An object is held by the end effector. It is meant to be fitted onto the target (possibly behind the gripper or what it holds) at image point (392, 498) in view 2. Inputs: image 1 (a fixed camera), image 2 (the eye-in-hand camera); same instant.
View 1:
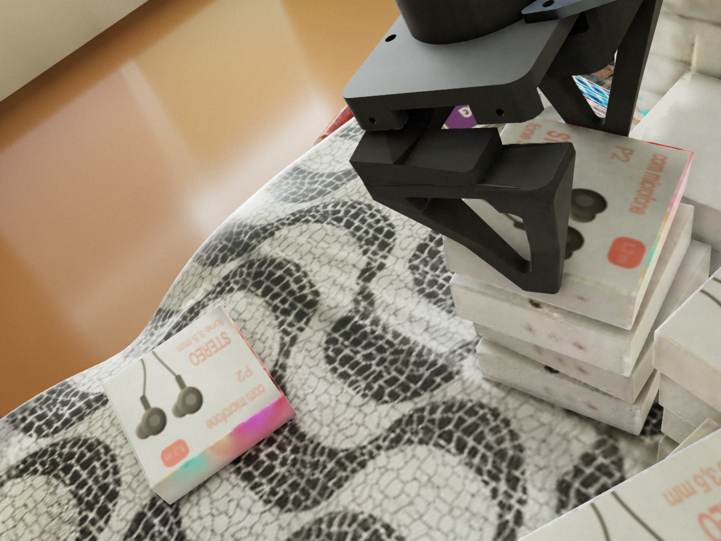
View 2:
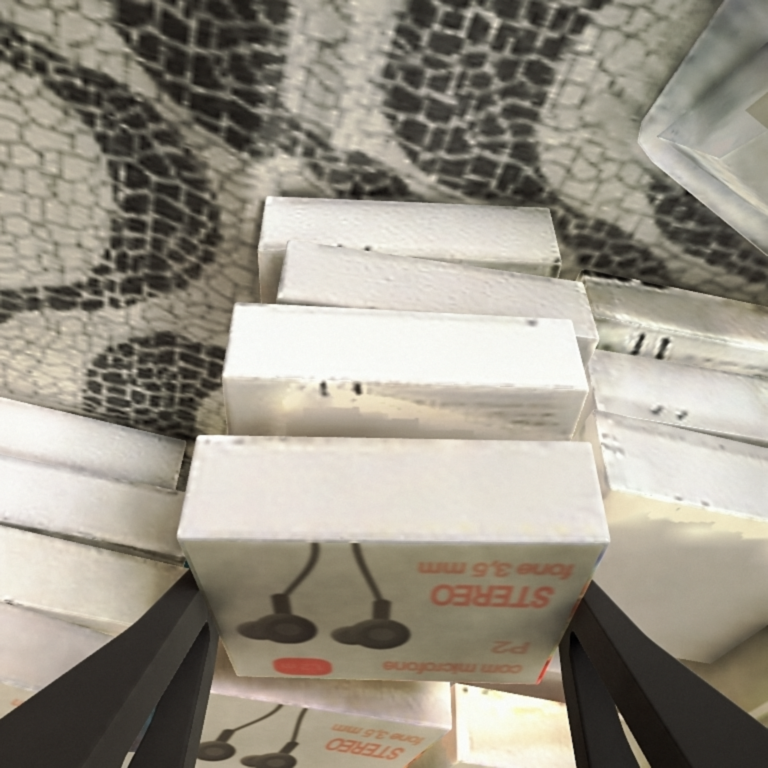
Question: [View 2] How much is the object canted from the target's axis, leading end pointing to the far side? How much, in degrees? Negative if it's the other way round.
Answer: -6
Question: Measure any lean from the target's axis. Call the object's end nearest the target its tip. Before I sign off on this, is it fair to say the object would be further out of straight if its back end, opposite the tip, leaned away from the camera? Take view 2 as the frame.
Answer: Yes
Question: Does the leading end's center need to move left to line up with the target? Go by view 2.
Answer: no
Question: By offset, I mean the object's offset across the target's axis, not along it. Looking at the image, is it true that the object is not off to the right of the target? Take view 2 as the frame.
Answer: Yes
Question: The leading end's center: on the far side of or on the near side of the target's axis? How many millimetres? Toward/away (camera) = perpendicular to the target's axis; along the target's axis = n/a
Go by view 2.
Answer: near side, 1 mm
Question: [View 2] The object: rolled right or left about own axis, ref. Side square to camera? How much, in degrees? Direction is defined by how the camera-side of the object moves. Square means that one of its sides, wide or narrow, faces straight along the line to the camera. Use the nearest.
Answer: 0 deg
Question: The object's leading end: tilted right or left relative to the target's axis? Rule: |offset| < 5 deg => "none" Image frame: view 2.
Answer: none
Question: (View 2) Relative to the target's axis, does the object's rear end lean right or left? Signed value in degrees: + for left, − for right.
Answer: +1
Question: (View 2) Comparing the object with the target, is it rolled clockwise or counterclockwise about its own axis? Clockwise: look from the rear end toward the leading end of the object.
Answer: counterclockwise
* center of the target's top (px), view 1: (570, 244)
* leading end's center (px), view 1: (566, 230)
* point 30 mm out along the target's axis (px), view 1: (566, 193)
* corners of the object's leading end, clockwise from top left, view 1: (514, 148), (685, 188), (630, 331), (445, 272)
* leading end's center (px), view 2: (390, 528)
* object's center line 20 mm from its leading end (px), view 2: (388, 614)
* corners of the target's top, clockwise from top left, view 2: (220, 376), (588, 393), (518, 588), (244, 578)
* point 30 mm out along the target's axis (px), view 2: (393, 616)
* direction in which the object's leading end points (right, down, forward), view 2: [0.02, -0.78, 0.62]
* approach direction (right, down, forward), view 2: [0.00, -0.72, 0.70]
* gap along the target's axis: 9 mm
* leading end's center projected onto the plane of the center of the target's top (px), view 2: (390, 496)
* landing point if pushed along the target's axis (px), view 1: (567, 244)
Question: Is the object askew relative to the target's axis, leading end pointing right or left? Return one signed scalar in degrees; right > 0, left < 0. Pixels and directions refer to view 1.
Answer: -5
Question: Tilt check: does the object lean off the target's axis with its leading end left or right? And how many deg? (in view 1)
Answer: left, 5 deg
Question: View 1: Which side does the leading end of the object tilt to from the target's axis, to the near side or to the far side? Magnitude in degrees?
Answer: far side, 3 deg
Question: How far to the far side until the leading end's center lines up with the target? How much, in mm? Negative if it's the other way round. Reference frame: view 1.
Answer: 0
